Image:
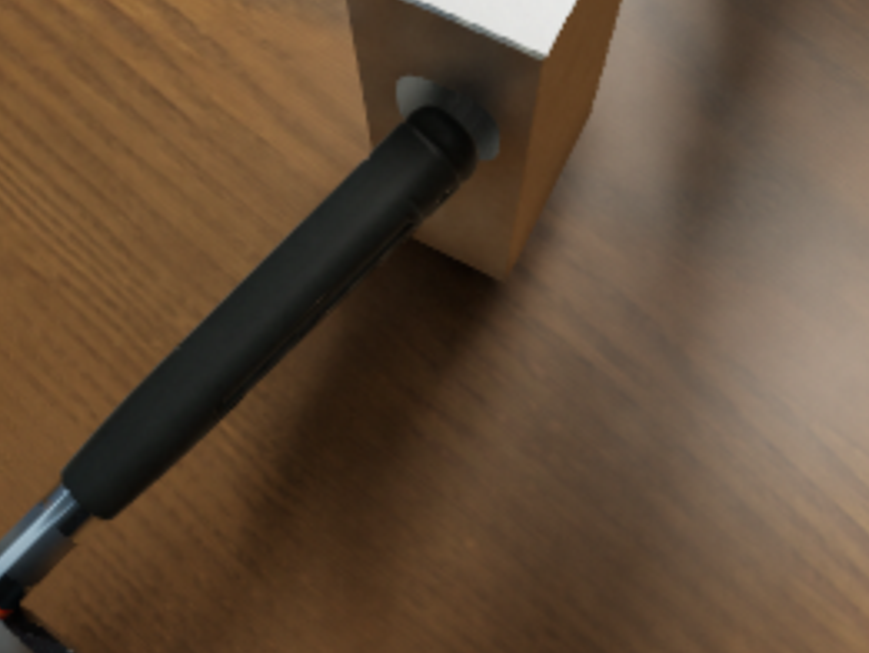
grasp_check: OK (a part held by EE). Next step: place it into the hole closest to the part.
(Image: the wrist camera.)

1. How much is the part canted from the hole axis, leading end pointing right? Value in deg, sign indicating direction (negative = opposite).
15.7
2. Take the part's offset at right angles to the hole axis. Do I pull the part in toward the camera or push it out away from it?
Push it out away from the camera, 5.6 mm.
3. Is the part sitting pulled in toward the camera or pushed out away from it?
Pulled in toward the camera, 5.6 mm.
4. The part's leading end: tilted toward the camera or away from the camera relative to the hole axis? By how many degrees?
Toward, 13.6°
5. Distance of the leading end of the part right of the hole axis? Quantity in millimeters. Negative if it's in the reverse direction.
2.2
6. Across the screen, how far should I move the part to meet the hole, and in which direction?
2.2 mm to the left
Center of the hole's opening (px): (447, 119)
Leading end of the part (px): (460, 126)
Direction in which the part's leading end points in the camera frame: [0.71, -0.70, -0.05]
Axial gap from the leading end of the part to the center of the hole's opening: 2.1 mm
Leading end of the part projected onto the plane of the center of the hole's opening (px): (467, 114)
